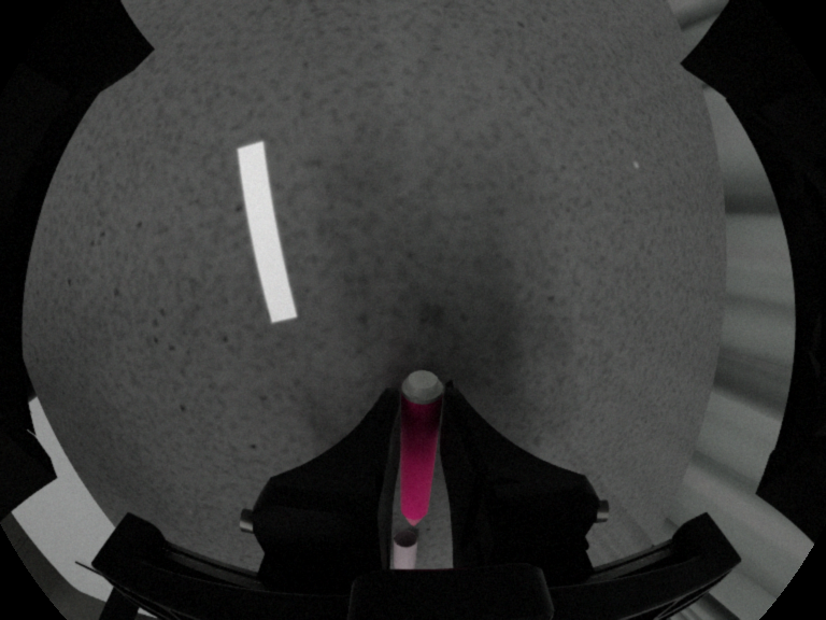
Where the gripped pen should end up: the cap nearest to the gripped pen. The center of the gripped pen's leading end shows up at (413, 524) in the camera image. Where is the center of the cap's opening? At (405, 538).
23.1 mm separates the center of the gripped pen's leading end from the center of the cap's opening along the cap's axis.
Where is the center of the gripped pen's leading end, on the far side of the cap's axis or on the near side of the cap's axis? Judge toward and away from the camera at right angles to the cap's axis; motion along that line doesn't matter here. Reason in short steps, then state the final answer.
Leading end at (413, 524), cap at (405, 538)
Gap along the axis ≈ 23.1 mm
Pushed straight in, it lands at (412, 544)
Its miss has a component of 5.6 px to the near side
Scale that way ≈ 1.11 px/mm
Offset = 5.6 / 1.11 = 5.0 mm
=> Near side
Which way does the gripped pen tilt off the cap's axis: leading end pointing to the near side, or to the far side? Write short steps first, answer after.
If it were straight, the gripped pen would be seen about 40° from end-on
It's seen about 25° from end-on
Its tail end leans 40 - 25 = 15° to the near side, so its leading end points to the far side
=> Far side
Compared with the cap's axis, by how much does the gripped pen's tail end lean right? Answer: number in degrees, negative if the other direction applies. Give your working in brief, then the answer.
Leading end at (413, 524)
50 mm back along its center line: (416, 483)
If it were straight, that would be at (416, 465)
The difference has a component of 0.1 px left
At about 1.94 px/mm, that's 0.1 / 1.94 = 0.1 mm
Its tail end leans asin(0.1 / 50) = 0° that way
=> 0
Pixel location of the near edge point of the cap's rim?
(405, 546)
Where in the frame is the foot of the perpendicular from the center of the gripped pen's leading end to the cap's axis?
(406, 518)
